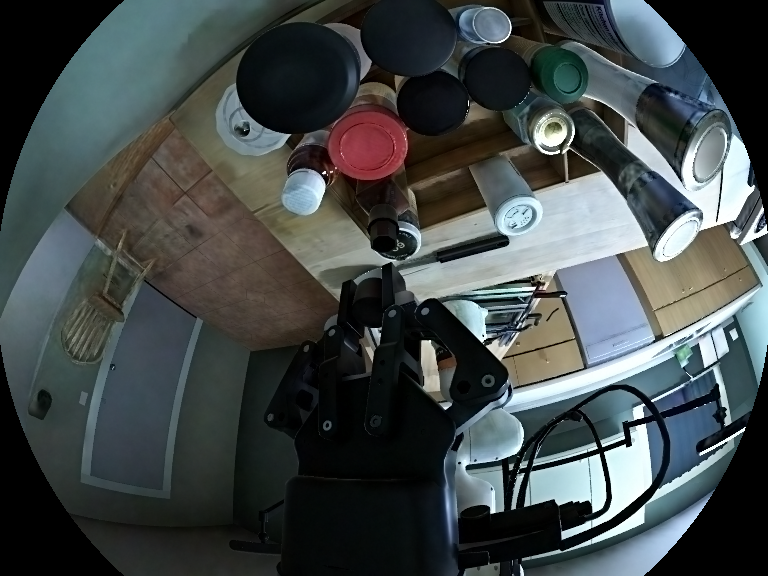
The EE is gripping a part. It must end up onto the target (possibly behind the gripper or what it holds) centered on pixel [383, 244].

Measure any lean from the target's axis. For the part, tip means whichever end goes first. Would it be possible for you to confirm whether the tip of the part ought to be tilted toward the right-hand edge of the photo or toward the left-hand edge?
It ought to be tilted toward the left-hand edge.
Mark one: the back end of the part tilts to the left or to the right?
left
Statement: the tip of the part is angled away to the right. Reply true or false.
true
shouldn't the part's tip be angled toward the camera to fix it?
yes
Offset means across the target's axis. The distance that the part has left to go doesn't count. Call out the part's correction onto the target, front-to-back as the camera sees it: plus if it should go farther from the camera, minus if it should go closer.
-2.1 mm
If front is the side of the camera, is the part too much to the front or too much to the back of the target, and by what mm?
Too much to the back, 2.1 mm.
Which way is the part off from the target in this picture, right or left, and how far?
Left, 6.0 mm
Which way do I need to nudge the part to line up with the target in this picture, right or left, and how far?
Right, 6.0 mm
